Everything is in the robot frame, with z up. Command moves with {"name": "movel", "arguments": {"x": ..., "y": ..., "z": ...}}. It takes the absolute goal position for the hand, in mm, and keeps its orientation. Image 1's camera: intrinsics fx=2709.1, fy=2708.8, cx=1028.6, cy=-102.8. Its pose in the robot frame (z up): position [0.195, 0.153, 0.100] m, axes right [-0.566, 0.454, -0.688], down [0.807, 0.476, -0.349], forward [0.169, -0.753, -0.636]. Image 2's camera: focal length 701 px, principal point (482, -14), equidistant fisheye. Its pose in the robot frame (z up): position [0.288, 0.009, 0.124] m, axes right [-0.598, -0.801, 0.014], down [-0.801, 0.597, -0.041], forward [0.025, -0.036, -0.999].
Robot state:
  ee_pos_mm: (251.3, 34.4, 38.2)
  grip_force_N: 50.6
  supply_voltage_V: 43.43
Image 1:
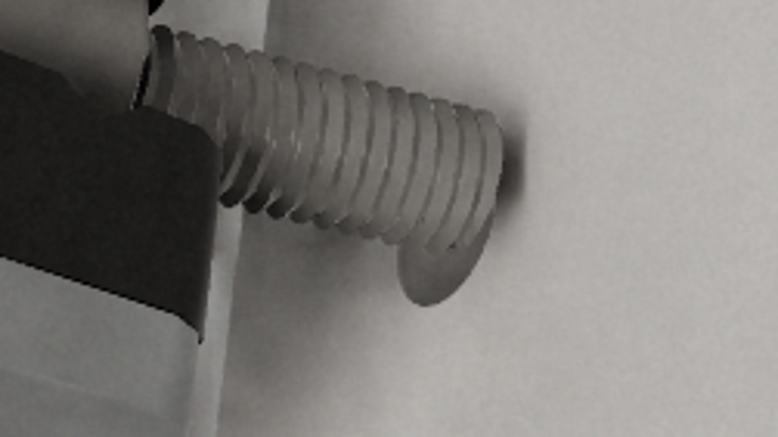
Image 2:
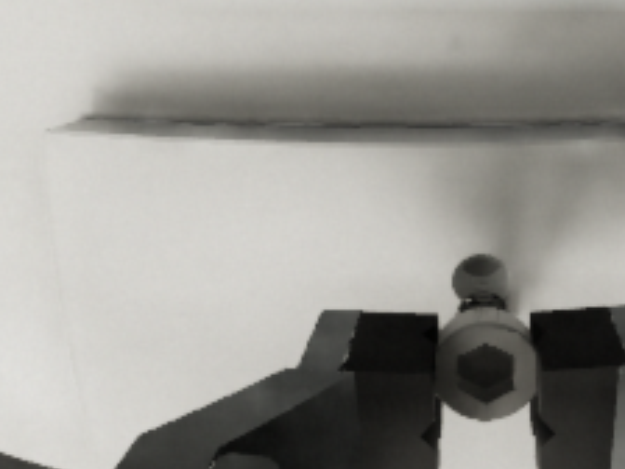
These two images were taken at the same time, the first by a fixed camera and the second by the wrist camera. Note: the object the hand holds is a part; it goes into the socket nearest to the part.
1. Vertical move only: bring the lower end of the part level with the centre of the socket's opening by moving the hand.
{"name": "movel", "arguments": {"x": 251.3, "y": 34.4, "z": 36.0}}
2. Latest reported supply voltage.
43.43 V
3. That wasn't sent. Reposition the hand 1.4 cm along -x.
{"name": "movel", "arguments": {"x": 237.3, "y": 34.4, "z": 38.2}}
